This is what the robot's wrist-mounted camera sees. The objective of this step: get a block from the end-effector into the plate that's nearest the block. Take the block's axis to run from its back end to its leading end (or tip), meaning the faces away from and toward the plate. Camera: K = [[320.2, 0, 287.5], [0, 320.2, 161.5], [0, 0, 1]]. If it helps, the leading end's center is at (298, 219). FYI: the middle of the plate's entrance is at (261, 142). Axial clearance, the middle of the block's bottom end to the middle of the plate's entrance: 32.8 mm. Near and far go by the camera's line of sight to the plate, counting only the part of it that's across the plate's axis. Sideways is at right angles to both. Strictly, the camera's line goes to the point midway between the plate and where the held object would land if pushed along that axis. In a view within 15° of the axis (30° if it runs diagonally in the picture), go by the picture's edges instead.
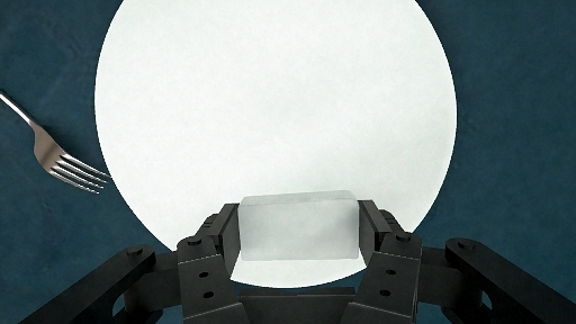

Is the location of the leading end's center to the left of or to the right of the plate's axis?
right
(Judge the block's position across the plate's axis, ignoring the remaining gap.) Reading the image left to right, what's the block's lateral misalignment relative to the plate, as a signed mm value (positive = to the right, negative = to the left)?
+35.2 mm
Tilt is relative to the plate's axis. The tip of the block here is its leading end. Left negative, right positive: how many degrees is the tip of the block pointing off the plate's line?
-4°
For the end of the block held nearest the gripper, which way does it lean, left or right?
right
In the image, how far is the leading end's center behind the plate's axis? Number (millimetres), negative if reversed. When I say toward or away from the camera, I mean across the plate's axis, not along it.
17.0
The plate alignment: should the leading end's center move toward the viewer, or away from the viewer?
toward
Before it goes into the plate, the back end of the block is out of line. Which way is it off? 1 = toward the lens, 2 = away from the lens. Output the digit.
1
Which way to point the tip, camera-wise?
Toward the camera.
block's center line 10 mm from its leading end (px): (298, 229)
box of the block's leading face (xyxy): [240, 188, 355, 249]
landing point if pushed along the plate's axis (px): (305, 191)
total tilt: 9°
